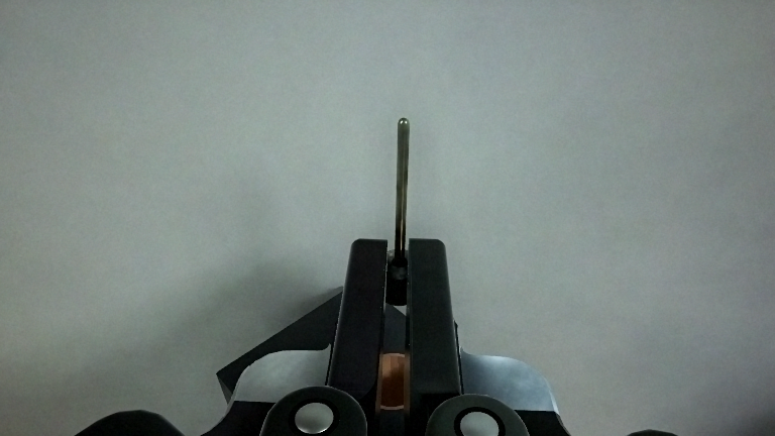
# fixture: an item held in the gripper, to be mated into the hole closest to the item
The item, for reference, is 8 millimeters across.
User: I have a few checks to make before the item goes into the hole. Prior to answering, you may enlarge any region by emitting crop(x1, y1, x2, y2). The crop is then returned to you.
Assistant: crop(240, 40, 620, 420)
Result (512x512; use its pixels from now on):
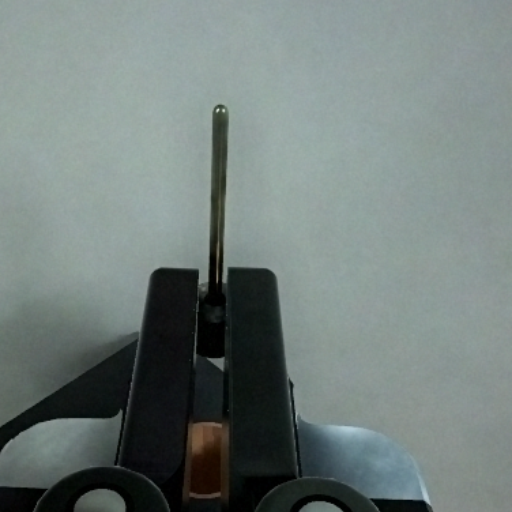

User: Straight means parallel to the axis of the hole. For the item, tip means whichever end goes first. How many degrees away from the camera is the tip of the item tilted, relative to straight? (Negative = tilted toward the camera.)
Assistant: 5°

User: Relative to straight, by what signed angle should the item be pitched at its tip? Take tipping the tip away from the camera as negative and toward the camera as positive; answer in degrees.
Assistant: +5°

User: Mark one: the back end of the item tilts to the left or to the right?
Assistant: right

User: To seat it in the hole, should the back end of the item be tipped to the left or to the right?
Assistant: left

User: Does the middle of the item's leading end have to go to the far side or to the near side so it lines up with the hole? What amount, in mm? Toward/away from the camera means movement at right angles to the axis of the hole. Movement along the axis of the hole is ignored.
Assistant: 7.9 mm to the near side
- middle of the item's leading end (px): (213, 338)
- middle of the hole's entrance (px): (205, 458)
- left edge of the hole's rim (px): (164, 460)
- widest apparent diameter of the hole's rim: 82 px
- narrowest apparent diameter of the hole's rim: 69 px
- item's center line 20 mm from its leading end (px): (216, 234)
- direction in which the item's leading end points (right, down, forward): [-0.01, 0.73, 0.68]
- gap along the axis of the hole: 16.7 mm
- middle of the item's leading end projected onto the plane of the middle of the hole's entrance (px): (217, 414)
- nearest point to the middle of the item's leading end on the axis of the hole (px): (200, 382)
